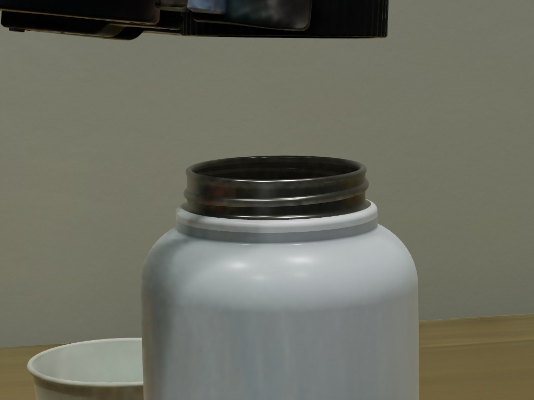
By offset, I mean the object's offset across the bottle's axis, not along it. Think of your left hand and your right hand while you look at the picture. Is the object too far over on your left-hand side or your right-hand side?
It's too far over on the right-hand side.

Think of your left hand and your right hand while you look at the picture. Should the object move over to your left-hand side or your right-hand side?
It should move over to the left-hand side.

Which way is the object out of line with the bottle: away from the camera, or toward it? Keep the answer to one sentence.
It is out of line away from the camera.

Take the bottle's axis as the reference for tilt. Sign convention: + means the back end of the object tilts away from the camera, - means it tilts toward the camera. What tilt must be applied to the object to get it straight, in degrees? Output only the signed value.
-5

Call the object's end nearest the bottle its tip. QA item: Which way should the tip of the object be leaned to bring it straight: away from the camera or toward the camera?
The tip should be leaned 5° away from the camera.

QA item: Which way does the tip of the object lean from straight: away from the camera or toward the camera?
The tip leans 5° toward the camera.
